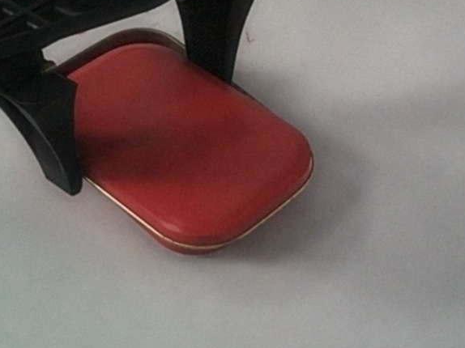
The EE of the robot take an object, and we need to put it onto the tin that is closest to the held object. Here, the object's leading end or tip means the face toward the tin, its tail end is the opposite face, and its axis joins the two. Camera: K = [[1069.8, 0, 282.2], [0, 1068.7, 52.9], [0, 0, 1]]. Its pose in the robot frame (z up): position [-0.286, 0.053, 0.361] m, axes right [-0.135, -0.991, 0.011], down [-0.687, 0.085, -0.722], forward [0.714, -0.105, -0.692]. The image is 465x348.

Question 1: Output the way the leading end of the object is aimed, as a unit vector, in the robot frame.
[-0.08, -0.01, -1.00]
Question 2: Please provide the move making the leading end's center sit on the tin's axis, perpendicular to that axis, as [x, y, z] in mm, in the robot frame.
[22.3, 1.7, 0.0]
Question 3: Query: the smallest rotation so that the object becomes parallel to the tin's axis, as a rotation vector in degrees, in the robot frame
[0, -5, 0]
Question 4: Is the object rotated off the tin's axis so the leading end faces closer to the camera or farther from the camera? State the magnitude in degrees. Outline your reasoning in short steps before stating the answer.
If it were straight, the object would be seen about 42° from end-on
It's seen about 47° from end-on
Its tail end leans 47 - 42 = 5° farther from the camera, so its leading end points closer to the camera
Answer: Closer, 5 deg
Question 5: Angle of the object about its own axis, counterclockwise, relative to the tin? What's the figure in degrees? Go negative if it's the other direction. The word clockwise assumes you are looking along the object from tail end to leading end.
2
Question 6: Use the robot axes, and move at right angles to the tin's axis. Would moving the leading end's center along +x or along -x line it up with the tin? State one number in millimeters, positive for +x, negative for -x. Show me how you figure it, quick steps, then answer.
Move right ≈ -1.5 mm, along [0.01, -1.00, 0.00]
Move farther from the camera ≈ 22.3 mm, along [1.00, 0.01, 0.00]
x: -1.5 × 0.01 + 22.3 × 1.0 = 22.3 mm
Answer: 22.3
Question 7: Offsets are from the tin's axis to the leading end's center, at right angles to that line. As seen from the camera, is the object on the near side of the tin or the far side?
near
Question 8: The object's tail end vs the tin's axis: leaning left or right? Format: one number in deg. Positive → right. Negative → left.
0
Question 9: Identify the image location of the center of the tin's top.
(164, 117)
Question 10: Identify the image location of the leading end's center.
(170, 141)
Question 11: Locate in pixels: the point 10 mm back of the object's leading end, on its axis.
(168, 125)
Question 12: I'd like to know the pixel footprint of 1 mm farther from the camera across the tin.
1.5
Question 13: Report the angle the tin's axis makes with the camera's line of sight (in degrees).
43 deg
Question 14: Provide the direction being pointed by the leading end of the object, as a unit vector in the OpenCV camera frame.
[0.01, 0.78, 0.63]
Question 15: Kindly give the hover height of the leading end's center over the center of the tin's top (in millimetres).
7.1 mm
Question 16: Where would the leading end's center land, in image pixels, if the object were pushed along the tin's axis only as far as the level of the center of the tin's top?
(171, 151)
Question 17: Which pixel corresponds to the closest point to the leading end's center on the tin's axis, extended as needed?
(163, 107)
